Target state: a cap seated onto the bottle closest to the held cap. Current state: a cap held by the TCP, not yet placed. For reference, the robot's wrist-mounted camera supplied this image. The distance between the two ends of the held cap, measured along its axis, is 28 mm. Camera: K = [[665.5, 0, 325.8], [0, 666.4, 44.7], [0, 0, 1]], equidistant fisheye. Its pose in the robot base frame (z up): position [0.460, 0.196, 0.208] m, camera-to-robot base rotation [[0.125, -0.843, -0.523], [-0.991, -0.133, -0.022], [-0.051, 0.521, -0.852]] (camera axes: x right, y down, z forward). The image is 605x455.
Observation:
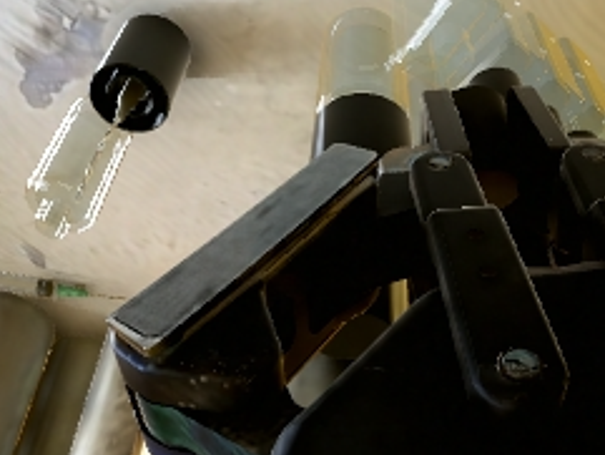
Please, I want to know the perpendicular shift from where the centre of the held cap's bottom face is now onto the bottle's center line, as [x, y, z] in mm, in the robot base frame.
[2.6, 3.3, 0.0]

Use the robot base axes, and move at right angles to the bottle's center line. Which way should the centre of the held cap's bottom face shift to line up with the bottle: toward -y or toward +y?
+y

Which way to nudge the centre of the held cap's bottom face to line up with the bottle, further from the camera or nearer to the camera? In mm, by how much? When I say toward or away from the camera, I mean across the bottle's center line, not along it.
3.7 mm nearer

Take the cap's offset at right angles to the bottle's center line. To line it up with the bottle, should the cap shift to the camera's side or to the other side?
the camera's side

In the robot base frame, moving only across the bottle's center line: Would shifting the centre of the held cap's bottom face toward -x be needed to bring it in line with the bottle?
no

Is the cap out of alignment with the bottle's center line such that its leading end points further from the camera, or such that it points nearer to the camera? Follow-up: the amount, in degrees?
11.9° nearer

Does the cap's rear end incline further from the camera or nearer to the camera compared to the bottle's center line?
further

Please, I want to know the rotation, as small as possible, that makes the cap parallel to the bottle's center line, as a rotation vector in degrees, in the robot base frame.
[-3, 11, 0]

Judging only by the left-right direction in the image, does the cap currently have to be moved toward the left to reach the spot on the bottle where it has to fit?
Yes

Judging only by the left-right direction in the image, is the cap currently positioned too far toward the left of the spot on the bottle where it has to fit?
No
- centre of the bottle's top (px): [453, 60]
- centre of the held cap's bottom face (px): [470, 109]
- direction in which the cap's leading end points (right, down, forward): [0.01, -0.68, 0.73]
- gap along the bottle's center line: 20.3 mm
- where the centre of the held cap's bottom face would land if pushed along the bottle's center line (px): [461, 68]
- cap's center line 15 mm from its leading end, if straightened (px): [477, 144]
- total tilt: 12.0°
